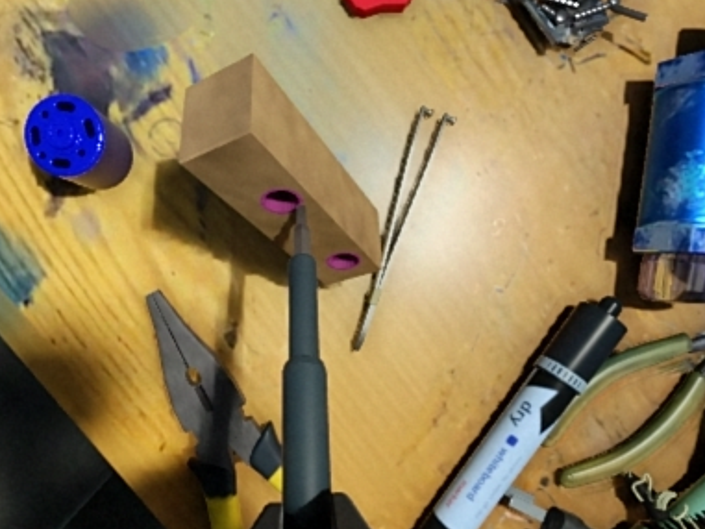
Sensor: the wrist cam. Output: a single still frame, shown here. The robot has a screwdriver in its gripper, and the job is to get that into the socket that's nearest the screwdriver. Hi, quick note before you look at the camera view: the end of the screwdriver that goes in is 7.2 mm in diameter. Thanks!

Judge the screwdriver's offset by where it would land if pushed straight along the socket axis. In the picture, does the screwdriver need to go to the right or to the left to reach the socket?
It needs to go to the left.
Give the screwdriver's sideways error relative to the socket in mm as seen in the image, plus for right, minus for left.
+5.3 mm
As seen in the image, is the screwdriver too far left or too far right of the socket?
Too far right
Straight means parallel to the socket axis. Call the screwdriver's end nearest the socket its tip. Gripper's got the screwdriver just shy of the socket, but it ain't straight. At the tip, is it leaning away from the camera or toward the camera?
Away
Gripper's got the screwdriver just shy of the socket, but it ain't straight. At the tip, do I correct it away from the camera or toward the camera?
Toward
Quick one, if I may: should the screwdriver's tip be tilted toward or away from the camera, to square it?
Toward
